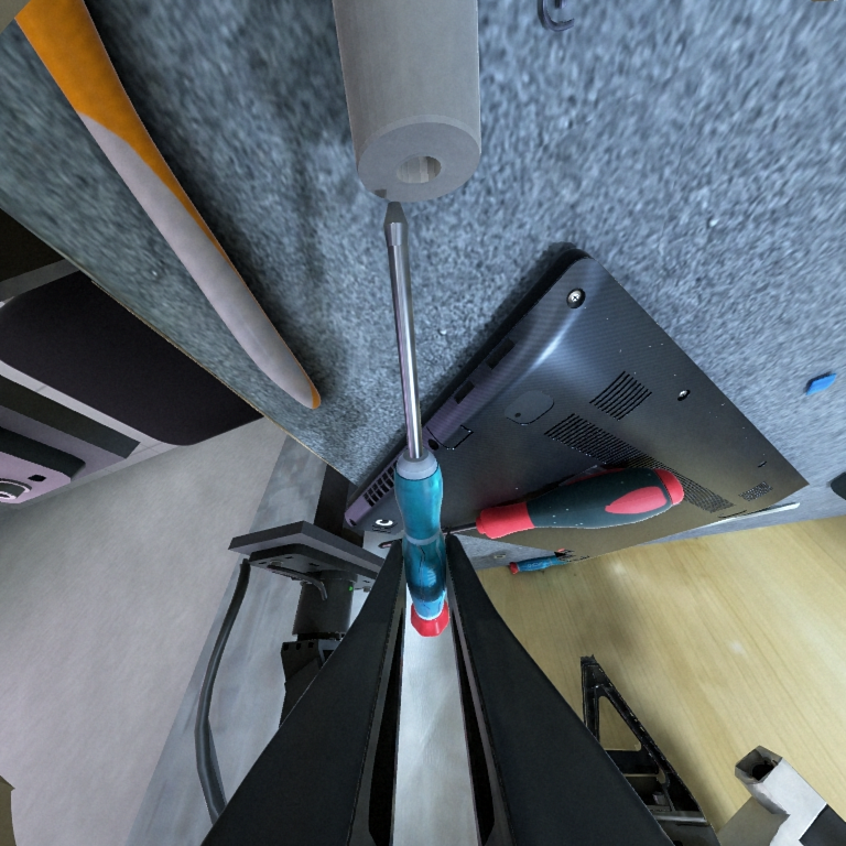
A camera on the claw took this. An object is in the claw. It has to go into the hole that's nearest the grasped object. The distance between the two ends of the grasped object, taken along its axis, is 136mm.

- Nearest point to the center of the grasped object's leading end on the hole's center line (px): (420, 194)
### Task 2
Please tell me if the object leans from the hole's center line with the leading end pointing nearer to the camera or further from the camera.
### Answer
Nearer
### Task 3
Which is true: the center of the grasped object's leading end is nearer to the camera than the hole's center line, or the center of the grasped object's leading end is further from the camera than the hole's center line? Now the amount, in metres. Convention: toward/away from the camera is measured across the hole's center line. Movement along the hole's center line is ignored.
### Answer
0.002 m further
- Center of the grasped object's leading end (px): (393, 202)
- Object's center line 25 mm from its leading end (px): (408, 354)
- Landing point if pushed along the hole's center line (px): (391, 180)
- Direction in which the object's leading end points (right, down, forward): [-0.07, -0.87, -0.49]
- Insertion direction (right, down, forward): [-0.10, -0.95, -0.31]
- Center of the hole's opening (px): (418, 171)
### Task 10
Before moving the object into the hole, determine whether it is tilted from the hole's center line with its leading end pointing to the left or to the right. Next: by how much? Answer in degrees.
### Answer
1.4° right
